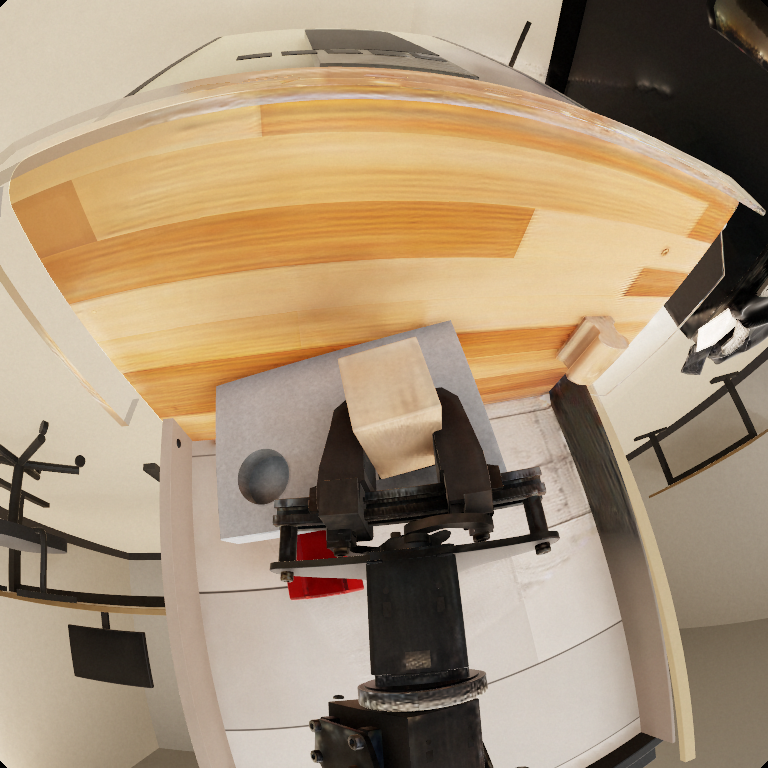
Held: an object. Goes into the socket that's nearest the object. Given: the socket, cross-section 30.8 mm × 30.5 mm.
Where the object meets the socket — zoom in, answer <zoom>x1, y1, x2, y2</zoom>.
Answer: <zoom>310, 380, 470, 540</zoom>
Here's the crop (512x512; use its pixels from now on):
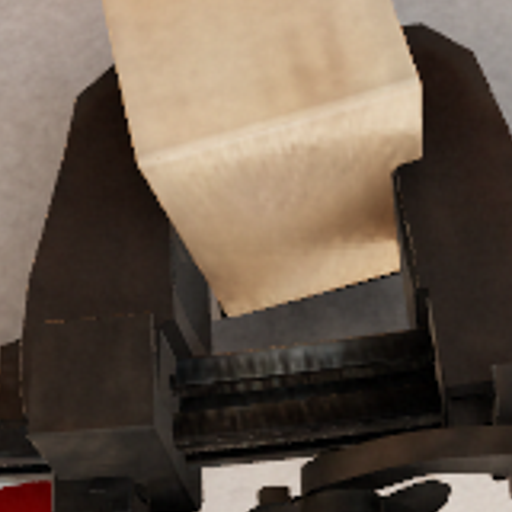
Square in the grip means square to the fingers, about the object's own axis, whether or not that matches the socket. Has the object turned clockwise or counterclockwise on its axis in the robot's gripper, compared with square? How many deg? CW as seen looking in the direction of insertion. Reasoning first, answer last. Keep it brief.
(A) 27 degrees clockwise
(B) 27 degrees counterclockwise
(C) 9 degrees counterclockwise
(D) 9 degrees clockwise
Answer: Across its leading end, its midline runs from (206, 228) to (393, 175)
Square in the fingers, that would run from (204, 214) to (396, 189)
So it's rolled about 9° counterclockwise
Answer: C
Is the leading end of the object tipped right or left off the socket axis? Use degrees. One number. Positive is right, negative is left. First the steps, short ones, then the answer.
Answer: Leading end at (300, 202)
50 mm back along its center line: (257, 50)
If it were straight, that would be at (250, 56)
The difference has a component of 8.4 px right
At about 8.97 px/mm, that's 8.4 / 8.97 = 0.9 mm
Its tail end leans asin(0.9 / 50) = 1° that way, so its leading end points left
Answer: -1
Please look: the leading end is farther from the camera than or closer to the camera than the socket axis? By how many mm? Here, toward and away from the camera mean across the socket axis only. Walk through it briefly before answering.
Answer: Leading end at (300, 202), socket at (287, 202)
Gap along the axis ≈ 3.1 mm
Pushed straight in, it lands at (302, 209)
Its miss has a component of 11.2 px closer to the camera
Scale that way ≈ 6.15 px/mm
Offset = 11.2 / 6.15 = 1.8 mm
Answer: Closer, 1.8 mm
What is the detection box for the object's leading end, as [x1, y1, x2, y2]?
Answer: [185, 91, 422, 319]
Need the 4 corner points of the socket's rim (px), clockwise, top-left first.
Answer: (172, 137), (359, 88), (411, 270), (211, 321)
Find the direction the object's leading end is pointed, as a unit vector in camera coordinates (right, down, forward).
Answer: [0.14, 0.48, 0.86]
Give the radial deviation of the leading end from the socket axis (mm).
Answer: 2.5 mm
